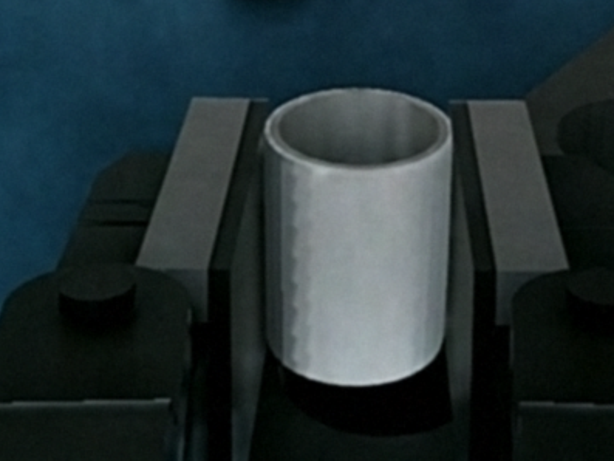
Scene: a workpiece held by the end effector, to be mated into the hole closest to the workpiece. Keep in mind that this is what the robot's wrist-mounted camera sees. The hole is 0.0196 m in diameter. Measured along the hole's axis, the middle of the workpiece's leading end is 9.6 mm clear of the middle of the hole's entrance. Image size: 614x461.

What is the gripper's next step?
Tilt the workpiece's rear end 4 degrees closer to the camera, pivoting on its leading end. Shift the workpiece 2.6 mm right and 8.4 mm farther from the camera. Then guide it straight in.
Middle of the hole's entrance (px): (382, 367)
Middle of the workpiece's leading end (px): (355, 336)
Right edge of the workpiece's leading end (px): (443, 338)
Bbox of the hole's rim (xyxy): [278, 305, 485, 436]
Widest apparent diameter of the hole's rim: 207 px
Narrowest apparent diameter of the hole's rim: 130 px
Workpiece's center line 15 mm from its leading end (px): (358, 184)
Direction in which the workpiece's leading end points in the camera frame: [-0.03, 0.95, 0.30]
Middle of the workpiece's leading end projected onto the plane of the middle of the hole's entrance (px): (353, 424)
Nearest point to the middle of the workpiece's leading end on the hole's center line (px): (385, 281)
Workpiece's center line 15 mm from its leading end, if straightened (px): (358, 190)
